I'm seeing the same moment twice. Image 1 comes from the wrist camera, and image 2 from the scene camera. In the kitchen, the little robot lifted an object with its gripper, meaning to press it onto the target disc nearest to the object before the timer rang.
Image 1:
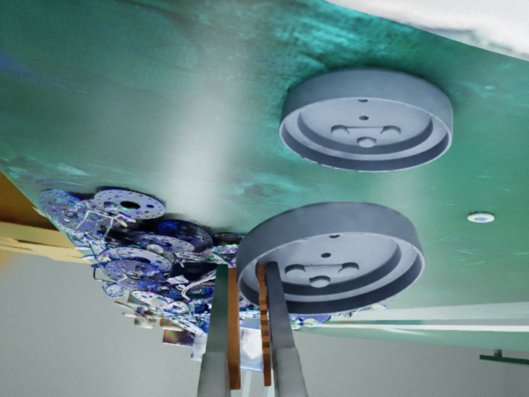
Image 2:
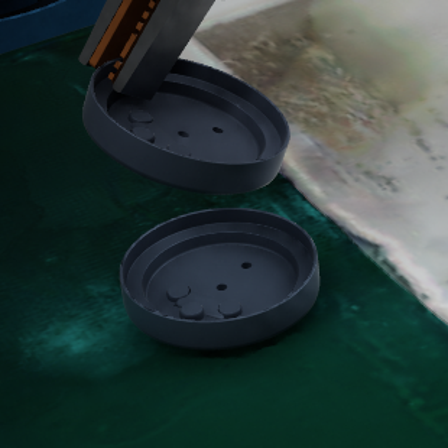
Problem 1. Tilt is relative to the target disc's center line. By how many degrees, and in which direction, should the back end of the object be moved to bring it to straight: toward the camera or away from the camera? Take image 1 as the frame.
17°, away from the camera

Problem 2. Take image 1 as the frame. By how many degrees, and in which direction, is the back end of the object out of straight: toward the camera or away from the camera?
17°, toward the camera

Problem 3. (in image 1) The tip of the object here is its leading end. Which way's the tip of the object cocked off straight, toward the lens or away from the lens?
Away

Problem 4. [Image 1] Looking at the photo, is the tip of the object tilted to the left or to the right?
To the left.

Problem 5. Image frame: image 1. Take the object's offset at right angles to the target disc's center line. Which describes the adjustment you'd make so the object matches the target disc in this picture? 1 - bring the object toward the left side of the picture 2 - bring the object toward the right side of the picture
2

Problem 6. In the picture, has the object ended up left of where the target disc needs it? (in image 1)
Yes
